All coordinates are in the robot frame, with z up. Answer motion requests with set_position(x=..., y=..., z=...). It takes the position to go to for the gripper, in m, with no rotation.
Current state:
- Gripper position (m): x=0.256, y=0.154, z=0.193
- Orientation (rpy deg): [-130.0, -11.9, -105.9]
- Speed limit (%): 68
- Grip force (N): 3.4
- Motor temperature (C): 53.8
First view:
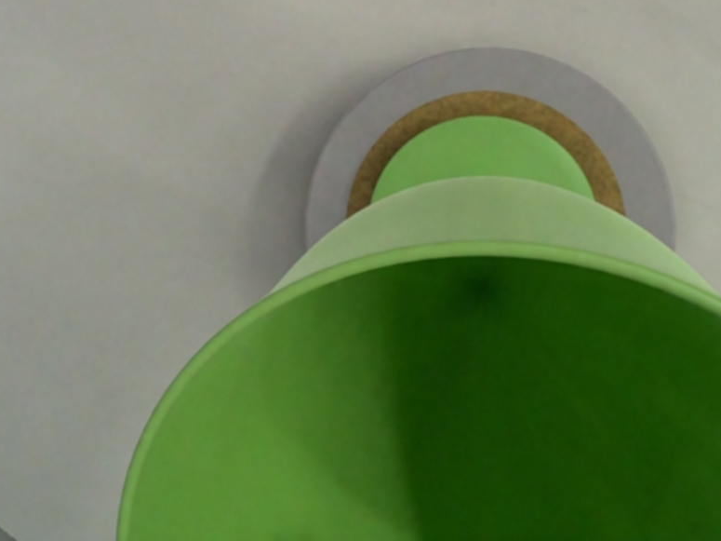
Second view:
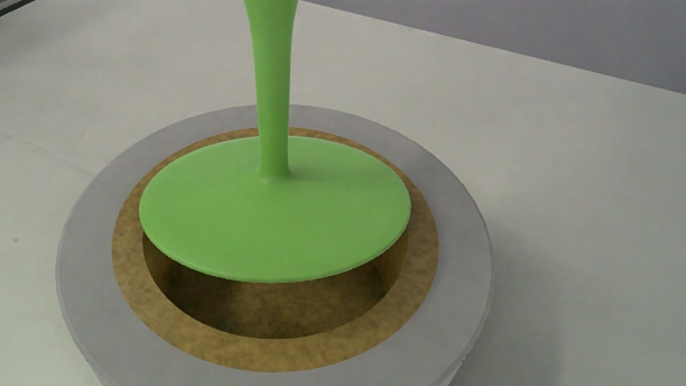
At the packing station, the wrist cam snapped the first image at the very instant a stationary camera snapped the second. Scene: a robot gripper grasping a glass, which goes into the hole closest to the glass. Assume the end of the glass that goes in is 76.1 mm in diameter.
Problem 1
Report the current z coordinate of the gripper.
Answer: 0.193 m
